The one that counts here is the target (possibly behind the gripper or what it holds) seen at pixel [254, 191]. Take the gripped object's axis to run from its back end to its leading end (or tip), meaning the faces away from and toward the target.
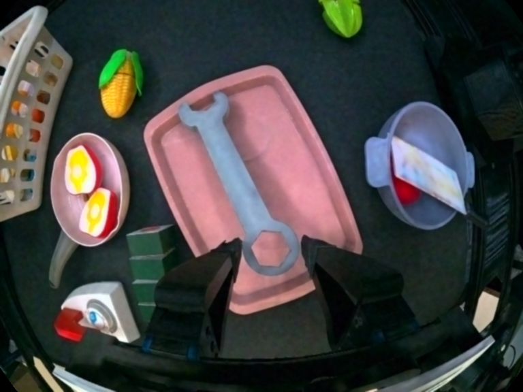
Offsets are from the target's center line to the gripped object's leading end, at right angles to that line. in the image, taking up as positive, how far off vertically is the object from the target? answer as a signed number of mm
+14 mm
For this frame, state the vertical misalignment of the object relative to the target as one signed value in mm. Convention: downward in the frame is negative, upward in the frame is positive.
+14 mm
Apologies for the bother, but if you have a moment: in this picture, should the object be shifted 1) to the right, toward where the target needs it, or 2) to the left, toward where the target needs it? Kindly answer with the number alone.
1
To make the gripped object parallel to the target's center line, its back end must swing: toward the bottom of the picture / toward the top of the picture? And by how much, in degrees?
Down, 19°
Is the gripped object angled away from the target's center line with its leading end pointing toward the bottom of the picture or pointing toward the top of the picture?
Down
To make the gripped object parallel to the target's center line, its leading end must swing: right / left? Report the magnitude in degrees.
Right, 1°
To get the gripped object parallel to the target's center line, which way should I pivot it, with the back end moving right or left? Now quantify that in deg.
Left, 1°
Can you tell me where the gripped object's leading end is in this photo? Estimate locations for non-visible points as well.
[231, 174]
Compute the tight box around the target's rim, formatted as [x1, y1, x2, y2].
[146, 68, 361, 312]
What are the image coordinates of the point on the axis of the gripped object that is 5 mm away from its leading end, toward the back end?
[230, 172]
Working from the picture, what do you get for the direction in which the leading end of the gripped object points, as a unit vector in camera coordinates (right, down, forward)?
[-0.04, 0.29, 0.96]
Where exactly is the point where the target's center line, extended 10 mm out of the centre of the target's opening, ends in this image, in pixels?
[254, 192]
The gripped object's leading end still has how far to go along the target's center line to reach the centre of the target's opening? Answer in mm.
Unclear when looking along the axis: probably 17 to 37 mm. A side view would settle it.
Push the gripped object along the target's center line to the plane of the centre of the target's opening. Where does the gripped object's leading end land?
[234, 176]
